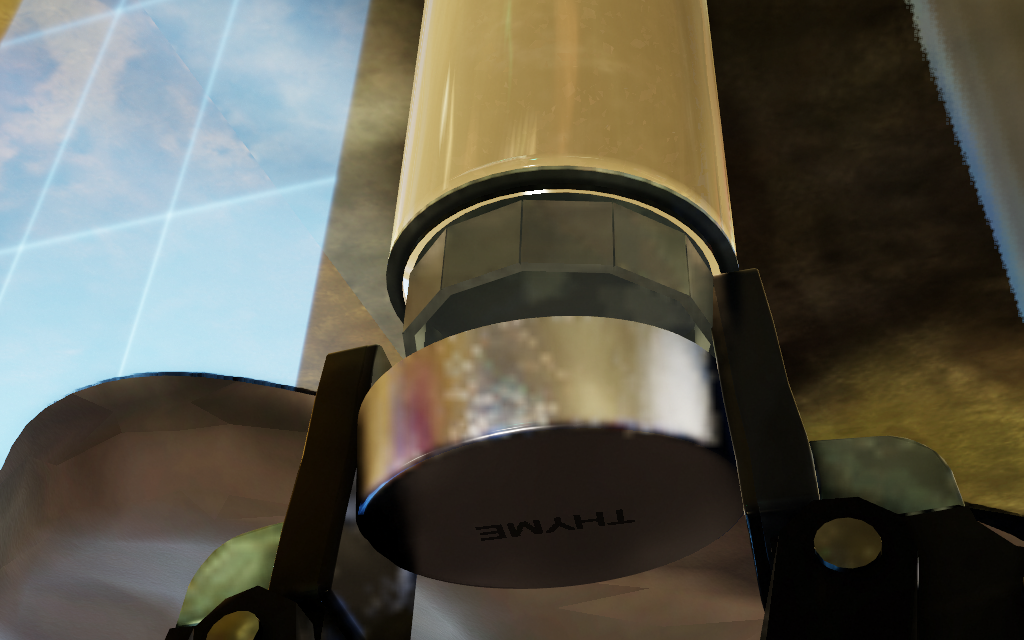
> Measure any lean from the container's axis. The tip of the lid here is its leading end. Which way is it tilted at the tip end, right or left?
left

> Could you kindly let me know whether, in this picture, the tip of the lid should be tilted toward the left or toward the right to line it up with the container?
The tip should be tilted toward the right.

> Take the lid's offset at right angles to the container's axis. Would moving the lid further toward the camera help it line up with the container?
Yes

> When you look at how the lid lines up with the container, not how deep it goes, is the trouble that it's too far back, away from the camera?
Yes

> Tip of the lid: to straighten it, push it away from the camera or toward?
Away

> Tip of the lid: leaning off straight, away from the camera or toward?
Toward

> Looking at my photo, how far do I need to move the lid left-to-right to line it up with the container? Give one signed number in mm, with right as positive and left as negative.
+1.6 mm
